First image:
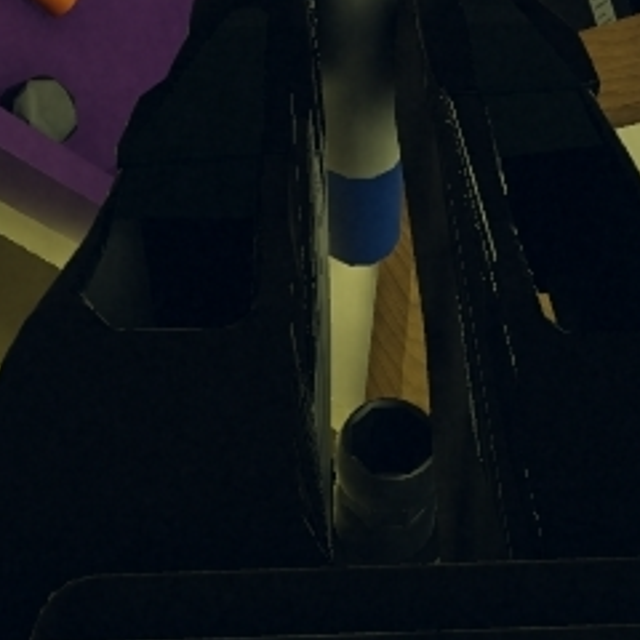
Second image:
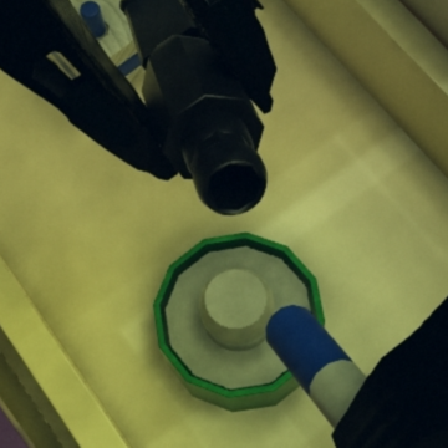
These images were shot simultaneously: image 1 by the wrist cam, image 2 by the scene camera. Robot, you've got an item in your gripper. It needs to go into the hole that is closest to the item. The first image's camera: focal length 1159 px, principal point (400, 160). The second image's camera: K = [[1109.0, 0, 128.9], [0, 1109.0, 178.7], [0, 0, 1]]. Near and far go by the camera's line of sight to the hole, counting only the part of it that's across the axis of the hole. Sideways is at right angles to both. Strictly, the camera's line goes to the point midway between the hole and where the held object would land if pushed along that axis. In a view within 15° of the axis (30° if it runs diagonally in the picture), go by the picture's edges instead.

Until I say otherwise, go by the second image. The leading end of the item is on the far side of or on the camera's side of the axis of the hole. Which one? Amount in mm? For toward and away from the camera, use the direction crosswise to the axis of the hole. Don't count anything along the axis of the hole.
far side, 5 mm
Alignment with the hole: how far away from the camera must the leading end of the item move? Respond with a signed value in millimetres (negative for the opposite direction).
-5
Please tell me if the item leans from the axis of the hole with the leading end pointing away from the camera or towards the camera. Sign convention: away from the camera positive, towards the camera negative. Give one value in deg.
1
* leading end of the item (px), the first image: (359, 236)
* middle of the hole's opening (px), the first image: (389, 437)
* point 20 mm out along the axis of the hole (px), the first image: (396, 338)
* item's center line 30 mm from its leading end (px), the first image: (359, 51)
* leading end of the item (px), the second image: (286, 324)
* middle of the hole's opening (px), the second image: (234, 188)
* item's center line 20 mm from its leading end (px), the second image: (344, 395)
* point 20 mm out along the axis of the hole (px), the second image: (261, 249)
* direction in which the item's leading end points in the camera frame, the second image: [-0.32, -0.43, 0.85]
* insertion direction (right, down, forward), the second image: [-0.15, -0.53, 0.84]
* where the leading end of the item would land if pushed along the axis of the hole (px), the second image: (237, 210)
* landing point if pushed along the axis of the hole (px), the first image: (353, 423)
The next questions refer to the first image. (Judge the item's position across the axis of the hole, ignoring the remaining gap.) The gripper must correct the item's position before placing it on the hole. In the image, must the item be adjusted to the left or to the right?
To the right
